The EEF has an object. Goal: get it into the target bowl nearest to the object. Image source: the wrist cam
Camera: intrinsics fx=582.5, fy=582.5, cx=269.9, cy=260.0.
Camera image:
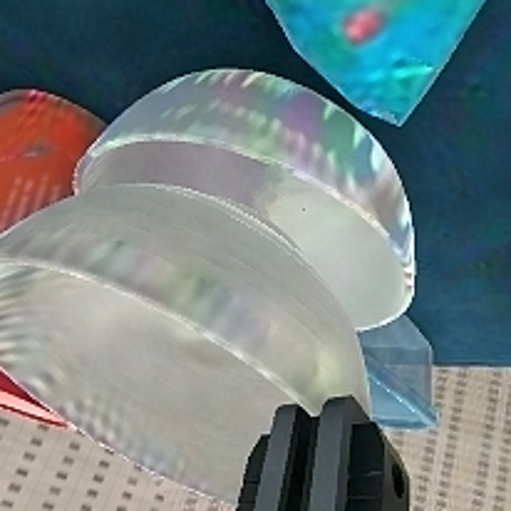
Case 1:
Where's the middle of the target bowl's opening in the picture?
(237, 254)

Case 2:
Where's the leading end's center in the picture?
(235, 261)

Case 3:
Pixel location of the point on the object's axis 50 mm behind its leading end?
(156, 391)

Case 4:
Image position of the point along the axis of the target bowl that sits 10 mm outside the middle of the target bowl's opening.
(228, 279)

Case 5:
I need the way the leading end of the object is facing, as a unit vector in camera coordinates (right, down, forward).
[0.40, -0.71, 0.58]

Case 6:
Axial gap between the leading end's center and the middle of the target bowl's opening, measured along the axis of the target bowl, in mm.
7.3 mm

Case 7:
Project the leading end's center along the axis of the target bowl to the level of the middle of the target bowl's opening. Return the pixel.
(243, 242)

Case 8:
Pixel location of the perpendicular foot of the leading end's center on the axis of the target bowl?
(230, 273)

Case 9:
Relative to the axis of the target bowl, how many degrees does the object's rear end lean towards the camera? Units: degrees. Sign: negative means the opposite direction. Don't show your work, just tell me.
11

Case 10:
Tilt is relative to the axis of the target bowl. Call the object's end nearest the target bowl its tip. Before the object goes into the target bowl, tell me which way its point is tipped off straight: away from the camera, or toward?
Away

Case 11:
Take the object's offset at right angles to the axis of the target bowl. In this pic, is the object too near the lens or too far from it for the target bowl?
Too near

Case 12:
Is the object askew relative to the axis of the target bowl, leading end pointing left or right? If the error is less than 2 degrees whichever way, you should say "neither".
right
